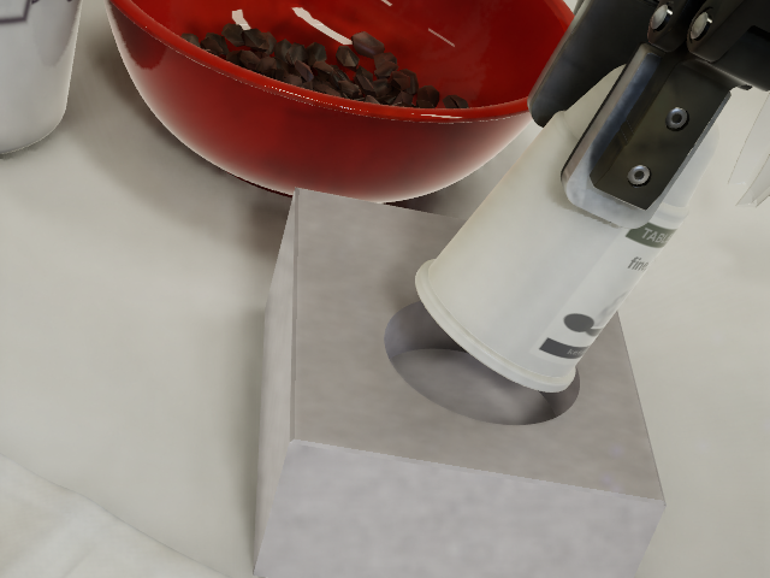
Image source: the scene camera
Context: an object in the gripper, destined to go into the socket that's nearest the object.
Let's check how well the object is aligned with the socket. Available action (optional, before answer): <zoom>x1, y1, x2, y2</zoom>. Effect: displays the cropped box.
<zoom>360, 160, 690, 490</zoom>
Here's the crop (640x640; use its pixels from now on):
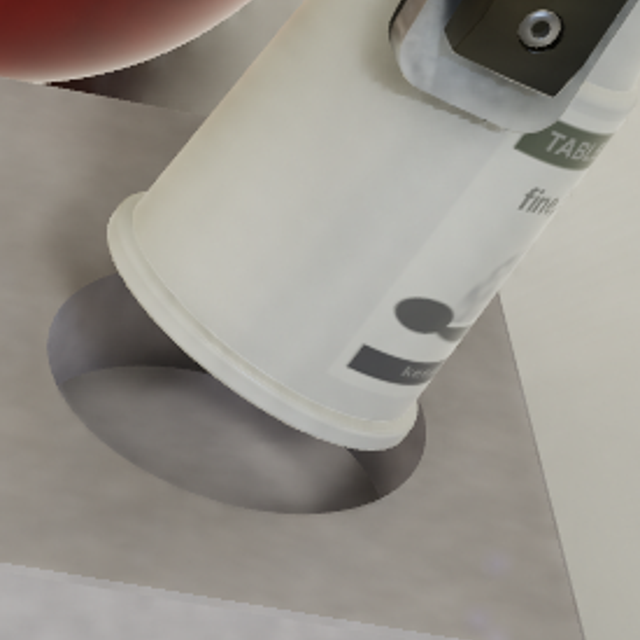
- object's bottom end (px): (256, 327)
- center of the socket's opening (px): (237, 384)
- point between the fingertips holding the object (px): (422, 26)
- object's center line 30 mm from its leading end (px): (398, 142)
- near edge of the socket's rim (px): (199, 495)
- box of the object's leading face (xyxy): [105, 207, 405, 452]
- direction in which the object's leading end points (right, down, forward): [-0.55, 0.75, 0.36]
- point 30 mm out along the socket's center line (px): (304, 191)
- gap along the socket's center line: 9.4 mm
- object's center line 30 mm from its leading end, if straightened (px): (325, 128)
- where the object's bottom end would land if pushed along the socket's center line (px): (236, 386)
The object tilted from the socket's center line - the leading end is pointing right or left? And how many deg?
left, 17°
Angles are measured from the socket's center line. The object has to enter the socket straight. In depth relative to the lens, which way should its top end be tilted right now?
Toward the lens
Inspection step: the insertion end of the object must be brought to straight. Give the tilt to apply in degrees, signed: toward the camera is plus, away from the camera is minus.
-12°
